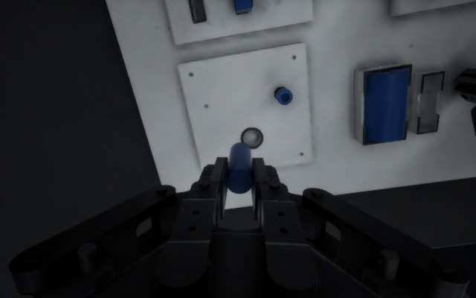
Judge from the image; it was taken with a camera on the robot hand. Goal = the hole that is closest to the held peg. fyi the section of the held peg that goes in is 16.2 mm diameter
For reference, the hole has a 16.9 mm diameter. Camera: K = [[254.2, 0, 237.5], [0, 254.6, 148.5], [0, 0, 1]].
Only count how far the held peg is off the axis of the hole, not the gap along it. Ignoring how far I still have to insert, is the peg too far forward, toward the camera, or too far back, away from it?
It's too far forward.

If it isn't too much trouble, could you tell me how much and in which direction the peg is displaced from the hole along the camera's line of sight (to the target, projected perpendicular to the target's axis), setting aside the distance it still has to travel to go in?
6.2 mm toward the camera

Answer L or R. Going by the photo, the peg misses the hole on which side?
L

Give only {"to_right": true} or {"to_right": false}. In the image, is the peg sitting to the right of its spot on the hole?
{"to_right": false}

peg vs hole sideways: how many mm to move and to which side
10.5 mm, right
